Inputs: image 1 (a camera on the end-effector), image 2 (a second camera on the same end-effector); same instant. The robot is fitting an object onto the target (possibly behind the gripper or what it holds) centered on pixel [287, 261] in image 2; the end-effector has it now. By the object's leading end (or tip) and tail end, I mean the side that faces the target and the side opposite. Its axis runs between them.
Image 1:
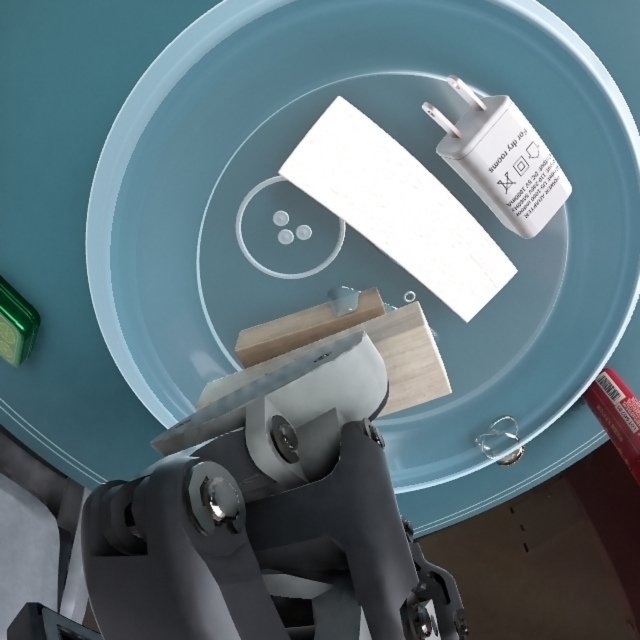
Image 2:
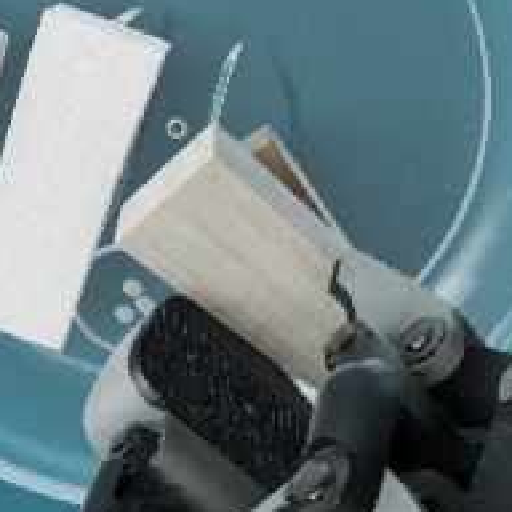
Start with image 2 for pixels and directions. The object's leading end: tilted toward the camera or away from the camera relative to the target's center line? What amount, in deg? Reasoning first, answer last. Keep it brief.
Leading end at (301, 278)
10 mm back along its center line: (305, 305)
If it were straight, that would be at (305, 300)
The difference has a component of 5.3 px away from the camera
At about 3.57 px/mm, that's 5.3 / 3.57 = 1.5 mm
Its tail end leans asin(1.5 / 10) = 9° that way, so its leading end points toward the camera
=> 9 degrees toward
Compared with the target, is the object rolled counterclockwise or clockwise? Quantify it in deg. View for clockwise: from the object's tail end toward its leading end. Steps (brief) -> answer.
Across its leading end, its midline runs from (257, 311) to (348, 244)
Matched to the target, that would run from (250, 305) to (354, 251)
So it's rolled about 10° counterclockwise
=> 10 degrees counterclockwise
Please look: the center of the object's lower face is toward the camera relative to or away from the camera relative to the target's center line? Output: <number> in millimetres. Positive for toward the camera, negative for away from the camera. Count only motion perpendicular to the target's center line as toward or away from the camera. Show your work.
Image 2: leading end at (301, 278), target at (287, 261)
Image 1: leading end at (316, 377), target at (318, 357)
Let g be the gap along the axis, d the offset away from image 2's camera, and s the offset to the right in image 2
s ≈ 2.8 mm
In image 2 it looks 4.7 mm out along the axis: 0.49 g + 0.87 d - 0.02 s = 4.7
In image 1 it looks 7.4 mm out along the axis: 0.63 g - 0.09 d + 0.77 s = 7.4
Solving: g = 8.4 mm, d = 0.7 mm
=> -0.7
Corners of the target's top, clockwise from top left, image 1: (232, 351), (384, 303), (400, 362), (264, 400)
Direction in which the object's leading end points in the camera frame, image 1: [0.11, -0.52, 0.85]
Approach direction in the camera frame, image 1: [-0.04, -0.54, 0.84]
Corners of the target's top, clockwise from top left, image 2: (170, 202), (271, 137), (390, 314), (299, 363)
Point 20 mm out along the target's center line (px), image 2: (293, 303)
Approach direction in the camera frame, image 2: [-0.02, -0.50, 0.87]
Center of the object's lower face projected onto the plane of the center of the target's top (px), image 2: (298, 262)
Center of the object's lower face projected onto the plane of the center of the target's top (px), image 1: (316, 363)
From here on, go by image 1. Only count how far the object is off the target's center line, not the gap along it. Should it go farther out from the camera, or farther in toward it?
Farther in toward the camera, 2.7 mm.
